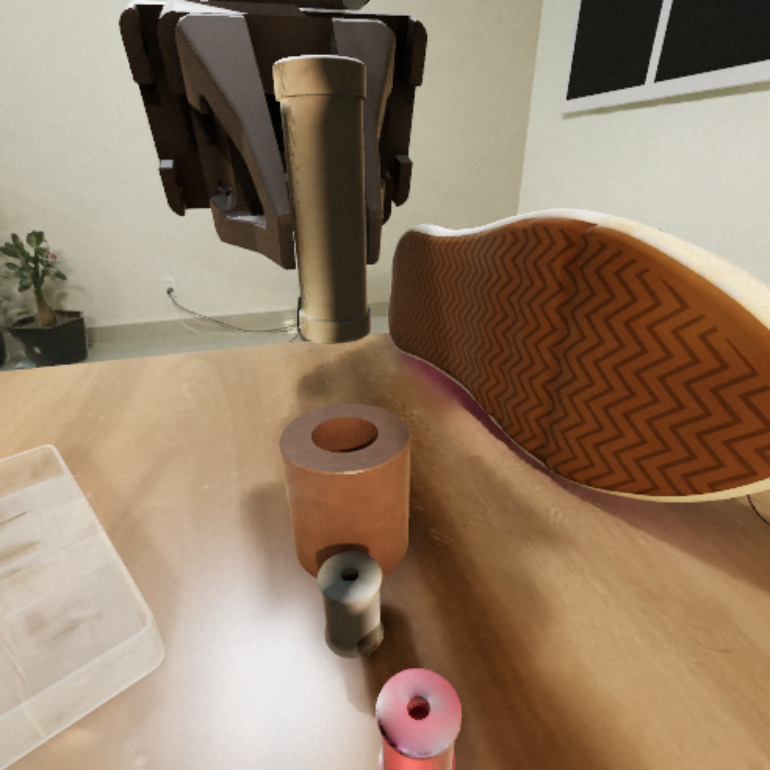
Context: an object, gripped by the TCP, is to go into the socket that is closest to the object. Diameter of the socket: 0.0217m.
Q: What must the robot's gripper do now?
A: Shift the object 2 mm toward the camera. Then guide it straight in.
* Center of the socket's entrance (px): [344, 433]
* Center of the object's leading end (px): [336, 332]
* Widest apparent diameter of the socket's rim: 67 px
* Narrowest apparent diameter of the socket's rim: 35 px
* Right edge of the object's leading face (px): [371, 331]
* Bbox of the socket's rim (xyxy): [311, 417, 378, 452]
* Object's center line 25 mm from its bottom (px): [330, 241]
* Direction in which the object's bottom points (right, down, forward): [0.02, 0.87, 0.50]
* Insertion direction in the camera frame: [0.02, 0.87, 0.50]
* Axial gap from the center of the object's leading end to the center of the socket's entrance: 34 mm
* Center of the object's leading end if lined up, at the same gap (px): [338, 334]
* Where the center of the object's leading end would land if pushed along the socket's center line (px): [343, 431]
